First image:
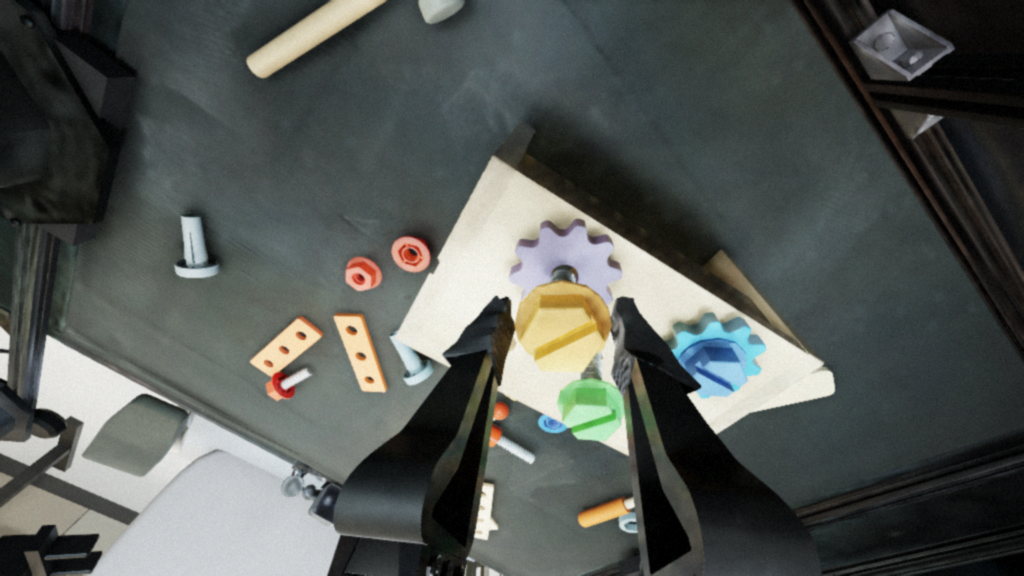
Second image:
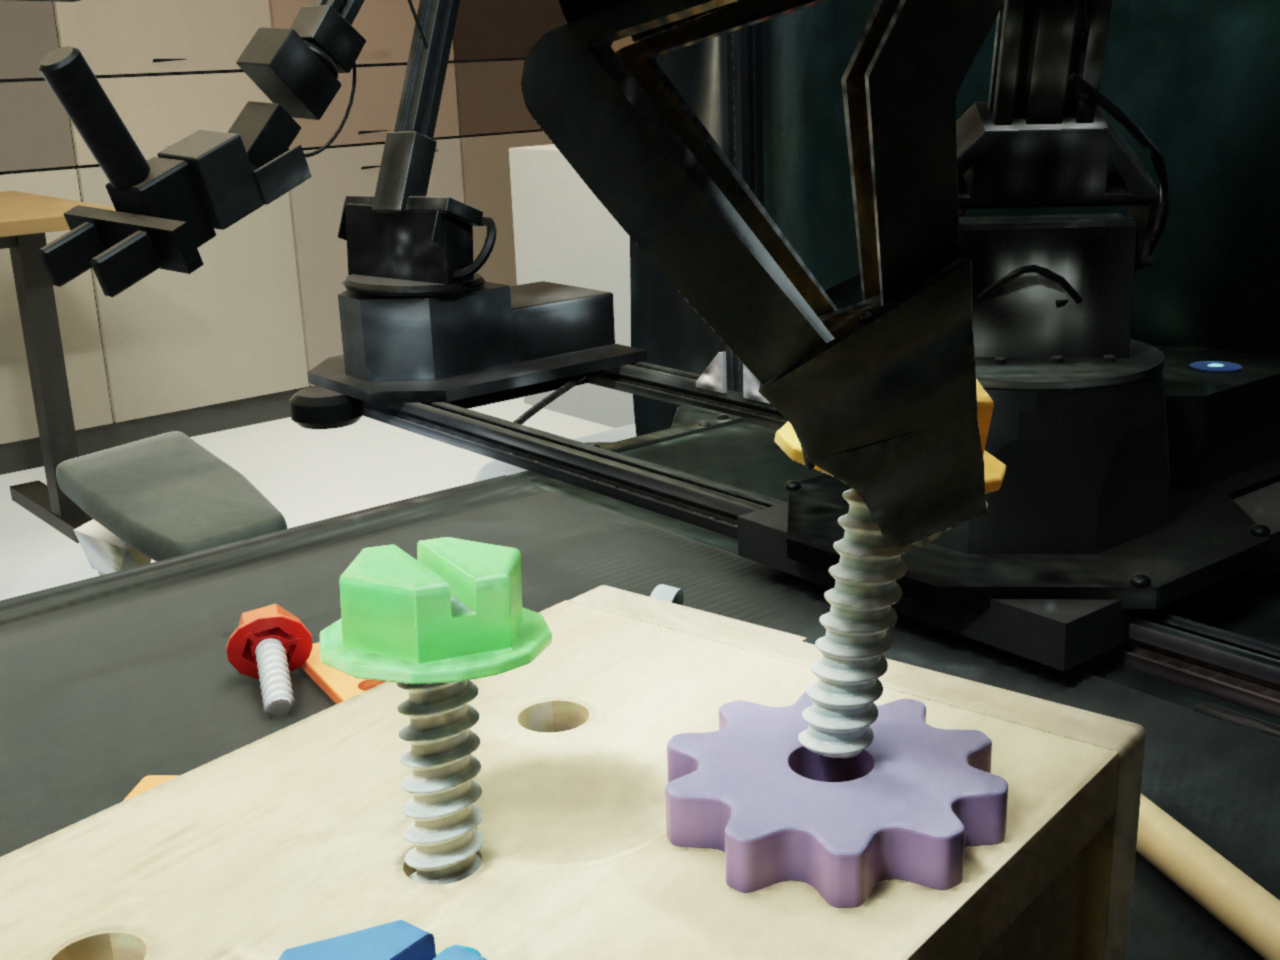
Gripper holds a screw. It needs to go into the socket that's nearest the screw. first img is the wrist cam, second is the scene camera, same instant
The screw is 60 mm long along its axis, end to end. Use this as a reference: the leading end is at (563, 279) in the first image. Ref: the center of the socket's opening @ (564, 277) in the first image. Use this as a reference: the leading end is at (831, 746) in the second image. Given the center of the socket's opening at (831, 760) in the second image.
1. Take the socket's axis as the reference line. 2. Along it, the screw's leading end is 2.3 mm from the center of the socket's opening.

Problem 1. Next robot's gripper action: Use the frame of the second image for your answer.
Swing the screw's back end 10 degrees to the left, pivoting on its leading end. Then slide it straight in.

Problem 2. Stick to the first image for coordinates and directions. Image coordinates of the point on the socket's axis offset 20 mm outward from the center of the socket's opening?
(564, 300)

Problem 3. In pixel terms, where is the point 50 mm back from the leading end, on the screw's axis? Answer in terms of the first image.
(563, 329)

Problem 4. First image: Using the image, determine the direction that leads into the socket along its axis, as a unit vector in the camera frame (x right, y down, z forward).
[0.11, -0.52, 0.85]

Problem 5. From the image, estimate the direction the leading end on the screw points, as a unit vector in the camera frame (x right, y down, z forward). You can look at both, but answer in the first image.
[0.14, -0.37, 0.92]

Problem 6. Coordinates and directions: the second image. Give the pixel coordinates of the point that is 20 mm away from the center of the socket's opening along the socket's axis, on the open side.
(831, 642)

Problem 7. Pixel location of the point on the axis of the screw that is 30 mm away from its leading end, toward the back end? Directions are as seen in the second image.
(865, 567)

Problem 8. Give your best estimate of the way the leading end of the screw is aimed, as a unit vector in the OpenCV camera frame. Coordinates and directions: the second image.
[-0.14, 0.95, 0.28]

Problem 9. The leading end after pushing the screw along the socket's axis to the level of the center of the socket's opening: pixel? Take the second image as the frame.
(831, 759)

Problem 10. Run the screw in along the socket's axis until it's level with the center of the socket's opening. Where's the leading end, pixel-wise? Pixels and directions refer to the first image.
(563, 277)
